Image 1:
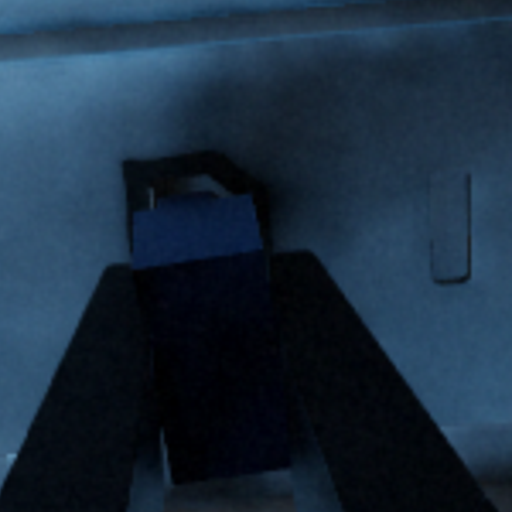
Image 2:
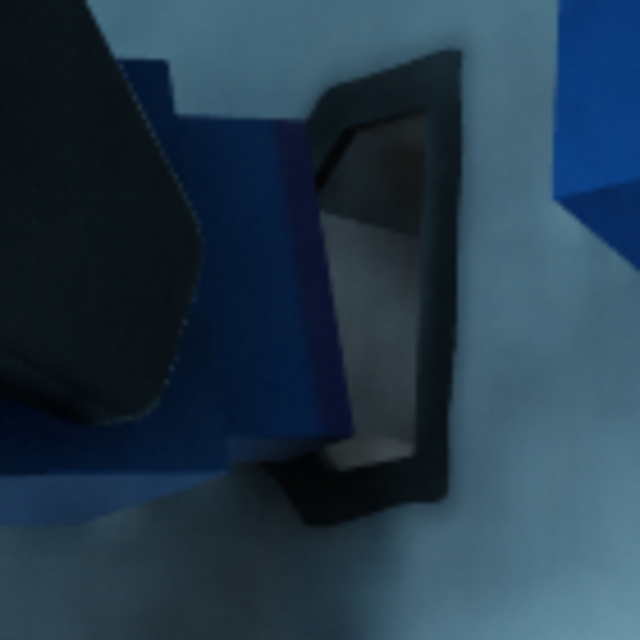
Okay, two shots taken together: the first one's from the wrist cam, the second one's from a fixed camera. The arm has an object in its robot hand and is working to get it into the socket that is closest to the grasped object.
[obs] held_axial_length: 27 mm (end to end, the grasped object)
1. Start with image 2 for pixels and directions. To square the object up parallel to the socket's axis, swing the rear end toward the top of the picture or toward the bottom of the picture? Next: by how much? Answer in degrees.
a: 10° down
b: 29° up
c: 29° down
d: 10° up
d
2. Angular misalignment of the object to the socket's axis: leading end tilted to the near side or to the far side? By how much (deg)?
far side, 3°
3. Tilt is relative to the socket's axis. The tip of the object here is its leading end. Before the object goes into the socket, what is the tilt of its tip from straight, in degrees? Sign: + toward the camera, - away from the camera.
-3°
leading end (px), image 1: (205, 265)
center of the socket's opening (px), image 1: (201, 251)
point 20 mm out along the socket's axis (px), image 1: (211, 355)
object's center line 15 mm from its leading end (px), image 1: (211, 319)
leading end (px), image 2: (280, 295)
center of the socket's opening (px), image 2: (355, 293)
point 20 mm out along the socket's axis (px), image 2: (53, 216)
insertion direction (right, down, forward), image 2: [0.71, 0.22, 0.67]
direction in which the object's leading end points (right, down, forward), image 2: [0.70, 0.04, 0.71]
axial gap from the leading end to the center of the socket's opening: 4.7 mm
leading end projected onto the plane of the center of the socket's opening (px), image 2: (349, 313)
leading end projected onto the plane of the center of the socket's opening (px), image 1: (203, 243)
